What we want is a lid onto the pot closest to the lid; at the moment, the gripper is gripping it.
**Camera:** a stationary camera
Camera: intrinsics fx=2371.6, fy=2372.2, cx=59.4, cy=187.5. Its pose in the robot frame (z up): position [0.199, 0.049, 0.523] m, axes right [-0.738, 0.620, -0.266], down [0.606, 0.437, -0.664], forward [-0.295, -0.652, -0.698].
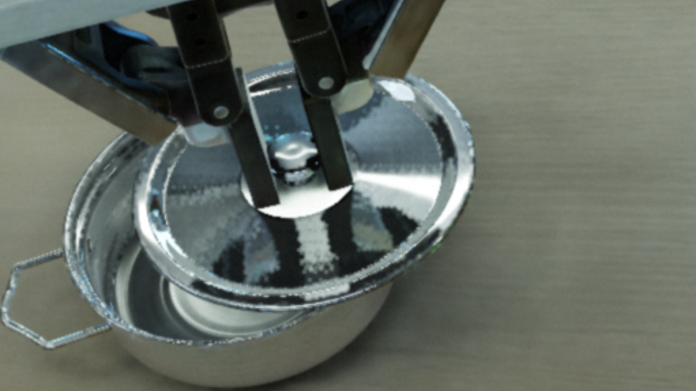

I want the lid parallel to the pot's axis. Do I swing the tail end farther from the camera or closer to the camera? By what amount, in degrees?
closer, 1.2°
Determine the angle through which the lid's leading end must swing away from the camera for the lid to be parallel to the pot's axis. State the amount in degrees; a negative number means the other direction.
1.2
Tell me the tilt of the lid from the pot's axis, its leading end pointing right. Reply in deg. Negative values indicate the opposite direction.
-1.1
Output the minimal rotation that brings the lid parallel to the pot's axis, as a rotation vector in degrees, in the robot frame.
[0, 2, 0]
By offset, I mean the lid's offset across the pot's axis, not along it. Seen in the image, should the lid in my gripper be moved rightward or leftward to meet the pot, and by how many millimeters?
Leftward, 22 mm
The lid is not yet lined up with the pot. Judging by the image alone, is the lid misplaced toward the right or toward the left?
Toward the right
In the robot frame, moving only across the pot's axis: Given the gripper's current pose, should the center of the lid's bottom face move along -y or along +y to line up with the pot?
-y
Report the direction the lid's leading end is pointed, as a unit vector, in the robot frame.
[0.03, 0.01, -1.00]
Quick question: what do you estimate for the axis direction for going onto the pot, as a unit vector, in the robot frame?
[0.00, 0.00, -1.00]
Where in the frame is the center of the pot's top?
[229, 207]
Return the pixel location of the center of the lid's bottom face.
[301, 183]
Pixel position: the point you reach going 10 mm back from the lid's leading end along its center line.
[295, 158]
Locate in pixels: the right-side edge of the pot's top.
[397, 155]
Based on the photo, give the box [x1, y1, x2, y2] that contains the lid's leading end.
[133, 62, 475, 315]
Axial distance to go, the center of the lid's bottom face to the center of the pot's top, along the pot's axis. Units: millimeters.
2 mm
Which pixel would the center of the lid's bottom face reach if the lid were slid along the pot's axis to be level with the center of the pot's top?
[302, 187]
